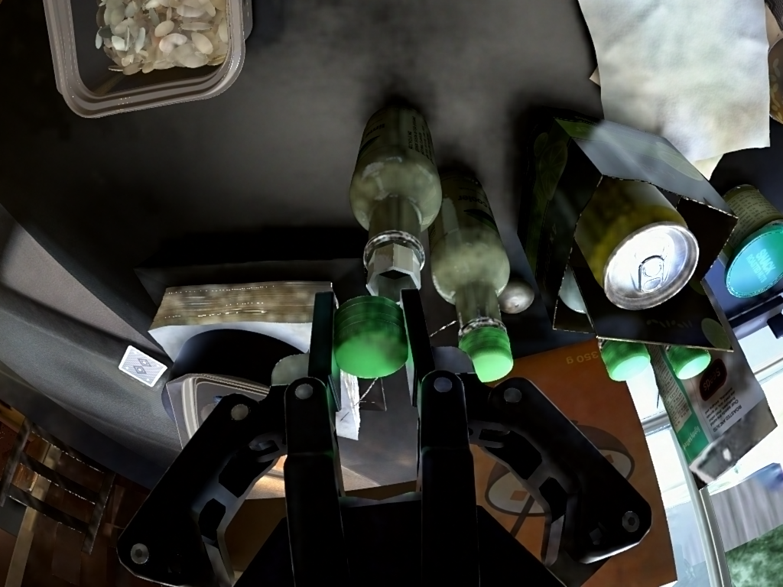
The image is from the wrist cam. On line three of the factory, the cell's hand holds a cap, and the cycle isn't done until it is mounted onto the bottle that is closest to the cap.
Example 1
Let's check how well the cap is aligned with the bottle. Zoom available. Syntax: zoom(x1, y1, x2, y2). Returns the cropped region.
zoom(300, 230, 450, 380)
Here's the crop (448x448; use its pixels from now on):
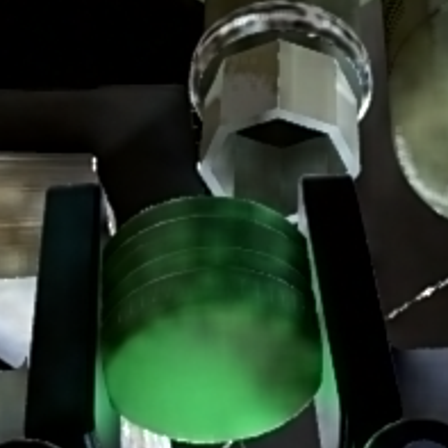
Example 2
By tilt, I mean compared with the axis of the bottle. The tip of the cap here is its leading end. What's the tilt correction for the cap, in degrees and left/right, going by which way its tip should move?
5.5° right
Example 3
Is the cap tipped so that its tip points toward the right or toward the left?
Its tip points toward the left.
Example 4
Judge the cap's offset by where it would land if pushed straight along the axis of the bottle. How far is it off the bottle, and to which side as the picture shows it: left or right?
8 mm to the left
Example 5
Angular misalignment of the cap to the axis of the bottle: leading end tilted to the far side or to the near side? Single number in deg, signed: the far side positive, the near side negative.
1.4
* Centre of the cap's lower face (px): (205, 266)
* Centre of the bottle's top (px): (279, 170)
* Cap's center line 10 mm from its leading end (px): (209, 331)
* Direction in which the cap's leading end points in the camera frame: [-0.08, -0.68, 0.73]
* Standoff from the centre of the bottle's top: 17 mm
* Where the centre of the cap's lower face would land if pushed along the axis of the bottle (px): (213, 167)
